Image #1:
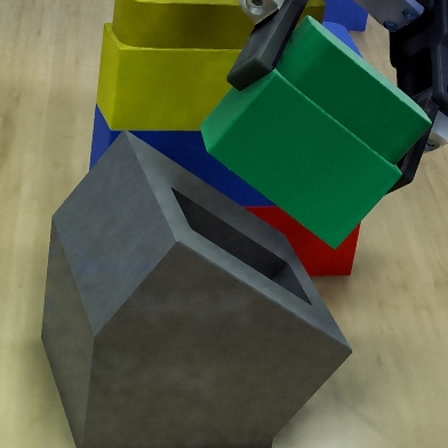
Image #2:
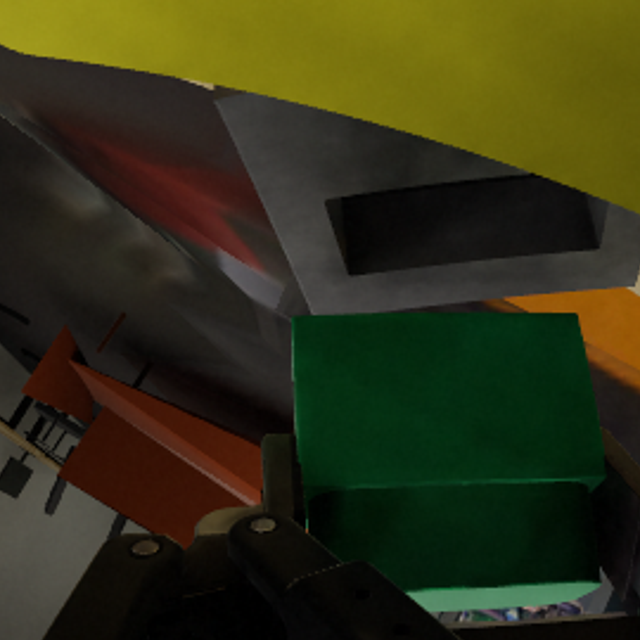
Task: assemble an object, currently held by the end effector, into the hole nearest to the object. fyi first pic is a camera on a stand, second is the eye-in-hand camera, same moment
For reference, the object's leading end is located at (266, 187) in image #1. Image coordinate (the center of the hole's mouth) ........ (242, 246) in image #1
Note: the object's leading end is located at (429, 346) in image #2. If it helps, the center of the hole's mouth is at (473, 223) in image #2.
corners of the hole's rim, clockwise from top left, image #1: (170, 186), (288, 263), (313, 306), (190, 228)
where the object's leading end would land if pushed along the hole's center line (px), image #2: (416, 249)
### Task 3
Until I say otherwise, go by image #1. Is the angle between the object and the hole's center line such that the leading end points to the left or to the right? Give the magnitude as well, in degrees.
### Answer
0.0°
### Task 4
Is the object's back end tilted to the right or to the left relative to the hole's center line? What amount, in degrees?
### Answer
0.0°
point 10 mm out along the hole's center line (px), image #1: (258, 227)
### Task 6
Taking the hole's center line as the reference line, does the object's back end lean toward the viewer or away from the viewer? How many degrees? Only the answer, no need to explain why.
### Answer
away, 0.8°
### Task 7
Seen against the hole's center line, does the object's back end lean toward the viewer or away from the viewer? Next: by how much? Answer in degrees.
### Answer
away, 0.8°
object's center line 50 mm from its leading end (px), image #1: (355, 86)
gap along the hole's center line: 27.0 mm
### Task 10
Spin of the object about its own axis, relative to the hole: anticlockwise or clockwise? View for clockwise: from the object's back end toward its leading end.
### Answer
clockwise
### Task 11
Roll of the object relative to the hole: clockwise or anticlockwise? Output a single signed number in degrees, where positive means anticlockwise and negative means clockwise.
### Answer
-12.6
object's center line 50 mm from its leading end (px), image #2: (452, 561)
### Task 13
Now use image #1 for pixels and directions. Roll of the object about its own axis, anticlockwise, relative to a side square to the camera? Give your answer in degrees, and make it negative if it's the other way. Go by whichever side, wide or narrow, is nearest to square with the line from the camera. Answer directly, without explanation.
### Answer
+18.9
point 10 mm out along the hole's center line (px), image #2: (479, 258)
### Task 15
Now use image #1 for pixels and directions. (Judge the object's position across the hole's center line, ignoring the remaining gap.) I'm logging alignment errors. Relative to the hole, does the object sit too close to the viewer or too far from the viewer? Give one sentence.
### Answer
It sits too close to the viewer.
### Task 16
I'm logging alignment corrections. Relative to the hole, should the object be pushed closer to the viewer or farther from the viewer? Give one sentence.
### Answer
It should be pushed farther from the viewer.
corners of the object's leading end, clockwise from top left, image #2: (291, 315), (579, 312), (541, 374), (292, 380)
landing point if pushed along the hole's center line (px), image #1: (220, 240)
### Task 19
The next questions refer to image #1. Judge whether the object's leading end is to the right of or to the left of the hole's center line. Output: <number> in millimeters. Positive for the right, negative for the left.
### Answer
-7.8
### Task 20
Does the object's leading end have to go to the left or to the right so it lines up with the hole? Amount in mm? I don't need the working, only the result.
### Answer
right, 7.8 mm
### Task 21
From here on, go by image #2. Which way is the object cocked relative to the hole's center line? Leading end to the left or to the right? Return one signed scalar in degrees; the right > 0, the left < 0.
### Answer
-0.5
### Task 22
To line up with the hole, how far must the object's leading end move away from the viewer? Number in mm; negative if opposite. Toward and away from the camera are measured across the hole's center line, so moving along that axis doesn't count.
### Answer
-7.7
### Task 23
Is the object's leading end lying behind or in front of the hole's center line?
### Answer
behind
